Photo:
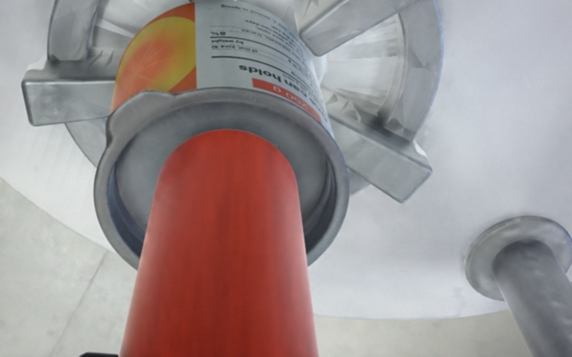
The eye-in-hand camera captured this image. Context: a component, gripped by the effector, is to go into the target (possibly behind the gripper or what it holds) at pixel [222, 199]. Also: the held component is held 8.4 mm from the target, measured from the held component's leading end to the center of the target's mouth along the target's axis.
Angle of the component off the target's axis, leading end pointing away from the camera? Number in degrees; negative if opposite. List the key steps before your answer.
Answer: If it were straight, the component would be seen about 36° from end-on
It's seen about 29° from end-on
Its rear end leans 36 - 29 = 7° closer to the camera, so its leading end points farther from the camera
So: 7
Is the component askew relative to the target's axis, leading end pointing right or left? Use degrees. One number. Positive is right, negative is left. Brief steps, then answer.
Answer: Leading end at [227, 190]
50 mm back along its center line: [221, 317]
If it were straight, that would be at [232, 342]
The difference has a component of 9.8 px left
At about 5.24 px/mm, that's 9.8 / 5.24 = 1.9 mm
Its rear end leans asin(1.9 / 50) = 2° that way, so its leading end points right
So: 2
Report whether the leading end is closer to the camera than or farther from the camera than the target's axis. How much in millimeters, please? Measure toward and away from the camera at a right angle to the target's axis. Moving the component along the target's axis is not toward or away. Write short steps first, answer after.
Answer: Leading end at [227, 190], target at [222, 199]
Gap along the axis ≈ 8.4 mm
Pushed straight in, it lands at [226, 171]
Its miss has a component of 28.4 px closer to the camera
Scale that way ≈ 3.2 px/mm
Offset = 28.4 / 3.2 = 8.9 mm
So: 8.9 mm closer
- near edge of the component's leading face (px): [225, 127]
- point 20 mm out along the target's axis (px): [223, 249]
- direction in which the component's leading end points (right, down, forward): [0.00, -0.43, 0.90]
